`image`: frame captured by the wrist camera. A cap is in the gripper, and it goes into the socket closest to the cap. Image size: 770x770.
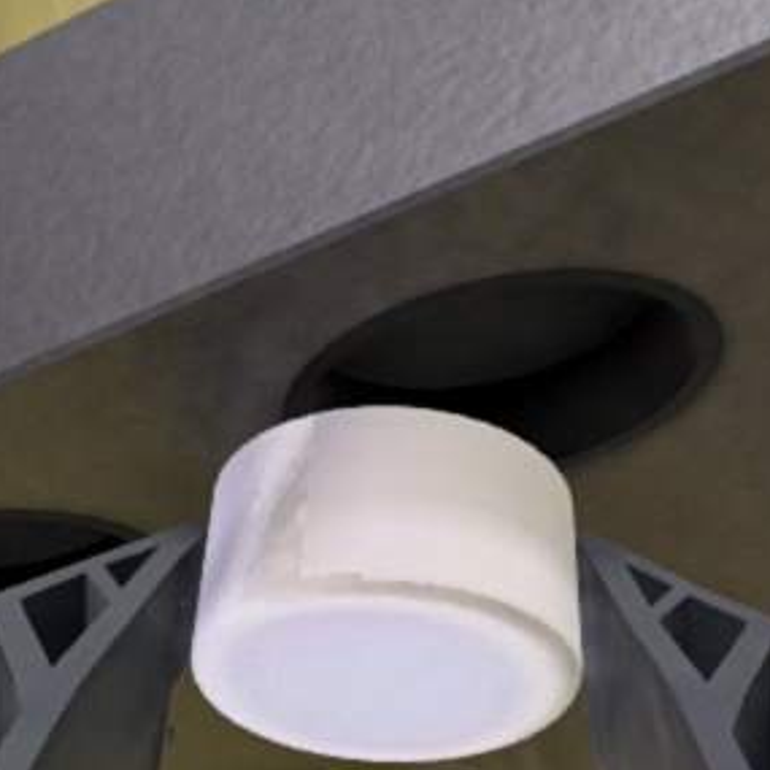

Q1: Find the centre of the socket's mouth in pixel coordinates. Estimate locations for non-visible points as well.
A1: (505, 390)

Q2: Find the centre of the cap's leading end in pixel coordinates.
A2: (393, 502)

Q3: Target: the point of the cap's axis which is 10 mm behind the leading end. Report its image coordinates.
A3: (387, 628)

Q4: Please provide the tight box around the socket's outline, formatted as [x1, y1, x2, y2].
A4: [307, 282, 698, 479]

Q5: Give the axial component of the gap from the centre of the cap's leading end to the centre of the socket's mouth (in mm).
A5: 5 mm

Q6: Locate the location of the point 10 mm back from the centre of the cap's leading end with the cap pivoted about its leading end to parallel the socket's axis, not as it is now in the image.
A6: (414, 634)

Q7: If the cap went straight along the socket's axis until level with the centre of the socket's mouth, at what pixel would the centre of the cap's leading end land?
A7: (383, 440)

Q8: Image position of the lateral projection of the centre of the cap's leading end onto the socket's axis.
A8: (518, 452)

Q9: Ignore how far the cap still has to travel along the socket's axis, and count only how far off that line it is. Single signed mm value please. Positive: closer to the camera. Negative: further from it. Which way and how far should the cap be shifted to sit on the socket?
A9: 5

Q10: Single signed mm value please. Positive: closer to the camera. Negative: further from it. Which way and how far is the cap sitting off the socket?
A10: -5

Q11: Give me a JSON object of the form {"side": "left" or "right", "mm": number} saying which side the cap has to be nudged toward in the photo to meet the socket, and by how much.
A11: {"side": "right", "mm": 10}

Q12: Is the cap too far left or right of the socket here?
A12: left

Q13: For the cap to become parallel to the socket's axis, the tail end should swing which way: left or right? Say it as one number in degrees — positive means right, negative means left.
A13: 9.9

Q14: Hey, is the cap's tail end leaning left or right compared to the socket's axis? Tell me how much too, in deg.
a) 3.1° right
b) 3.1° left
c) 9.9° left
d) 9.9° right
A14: c

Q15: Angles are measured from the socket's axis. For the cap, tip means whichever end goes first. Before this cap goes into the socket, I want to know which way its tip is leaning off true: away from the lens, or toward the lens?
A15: Away from the lens

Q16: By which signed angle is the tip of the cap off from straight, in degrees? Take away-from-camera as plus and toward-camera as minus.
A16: +8.7°

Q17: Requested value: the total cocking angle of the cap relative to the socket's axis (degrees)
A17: 13.2°
